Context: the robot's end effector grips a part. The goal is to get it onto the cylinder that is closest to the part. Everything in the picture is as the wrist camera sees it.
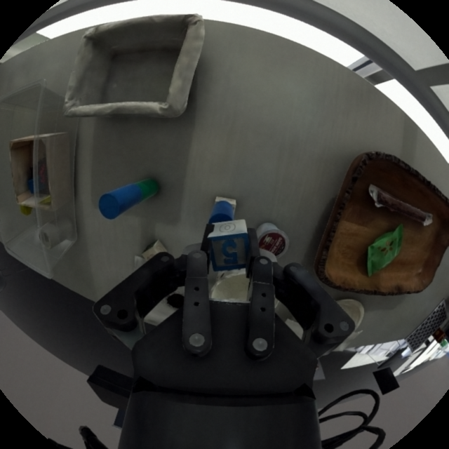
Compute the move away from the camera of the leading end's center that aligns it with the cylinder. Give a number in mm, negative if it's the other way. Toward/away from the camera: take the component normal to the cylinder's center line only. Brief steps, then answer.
Leading end at (230, 237), cylinder at (221, 225)
Gap along the axis ≈ 48.8 mm
Pushed straight on, it lands at (230, 218)
Its miss has a component of 7.3 px towards the camera
Scale that way ≈ 0.84 px/mm
Offset = 7.3 / 0.84 = 8.7 mm
Answer: 8.7

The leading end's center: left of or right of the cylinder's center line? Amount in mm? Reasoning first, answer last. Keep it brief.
Leading end at (230, 237), cylinder at (221, 225)
Gap along the axis ≈ 48.8 mm
Pushed straight on, it lands at (230, 218)
Its miss has a component of 8.7 px right
Scale that way ≈ 0.89 px/mm
Offset = 8.7 / 0.89 = 9.8 mm
Answer: Right, 9.8 mm

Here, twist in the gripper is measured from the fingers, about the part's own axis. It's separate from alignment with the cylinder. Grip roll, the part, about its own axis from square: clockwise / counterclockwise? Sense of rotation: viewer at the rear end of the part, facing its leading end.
Counterclockwise

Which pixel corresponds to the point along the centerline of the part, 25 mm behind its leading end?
(229, 250)

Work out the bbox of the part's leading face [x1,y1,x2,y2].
[210, 219, 248, 253]

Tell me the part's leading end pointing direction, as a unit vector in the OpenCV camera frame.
[0.03, -0.36, 0.93]

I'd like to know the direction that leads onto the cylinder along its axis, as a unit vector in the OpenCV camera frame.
[0.03, -0.36, 0.93]

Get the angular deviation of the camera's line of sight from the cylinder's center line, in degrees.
21°
